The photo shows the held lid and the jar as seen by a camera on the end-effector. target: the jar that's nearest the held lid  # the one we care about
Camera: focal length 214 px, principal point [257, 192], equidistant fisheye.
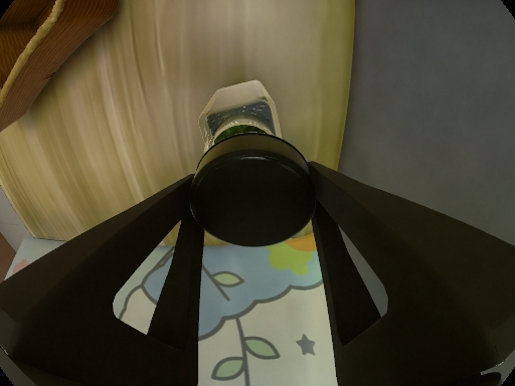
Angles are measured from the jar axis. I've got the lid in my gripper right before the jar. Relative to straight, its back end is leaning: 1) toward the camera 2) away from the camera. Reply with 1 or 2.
2
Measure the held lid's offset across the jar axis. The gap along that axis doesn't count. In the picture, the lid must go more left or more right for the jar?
More left
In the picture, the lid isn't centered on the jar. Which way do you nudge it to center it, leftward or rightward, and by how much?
Leftward, 3.6 mm
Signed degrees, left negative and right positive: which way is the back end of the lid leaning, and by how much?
-3°
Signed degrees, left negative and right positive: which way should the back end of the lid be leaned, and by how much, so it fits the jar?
+3°
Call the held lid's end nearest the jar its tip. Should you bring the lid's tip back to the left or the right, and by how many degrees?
The left, 3°
